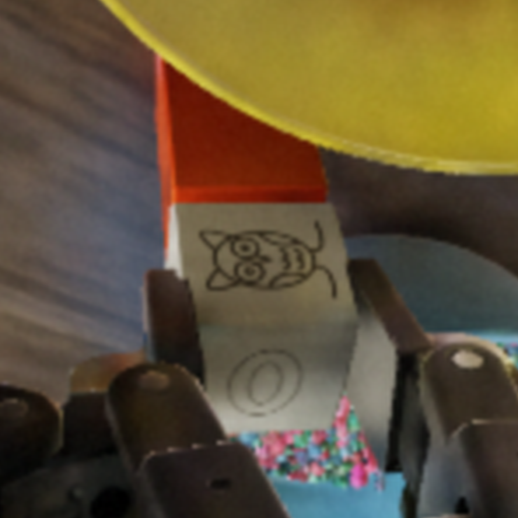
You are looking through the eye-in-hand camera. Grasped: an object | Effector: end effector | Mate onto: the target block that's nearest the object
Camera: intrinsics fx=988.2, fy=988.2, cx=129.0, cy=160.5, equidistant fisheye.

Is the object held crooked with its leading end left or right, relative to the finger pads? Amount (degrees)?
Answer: Right, 1°
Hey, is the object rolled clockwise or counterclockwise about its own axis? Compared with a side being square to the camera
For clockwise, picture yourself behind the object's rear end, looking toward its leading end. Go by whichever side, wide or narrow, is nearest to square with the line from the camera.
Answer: Clockwise
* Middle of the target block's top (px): (245, 246)
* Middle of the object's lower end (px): (244, 259)
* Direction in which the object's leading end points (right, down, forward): [-0.04, -0.63, 0.77]
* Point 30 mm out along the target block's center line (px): (264, 370)
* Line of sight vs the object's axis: 46°
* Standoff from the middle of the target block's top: 1.7 mm
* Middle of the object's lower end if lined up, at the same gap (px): (246, 252)
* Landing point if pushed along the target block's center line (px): (243, 253)
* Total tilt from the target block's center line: 1°
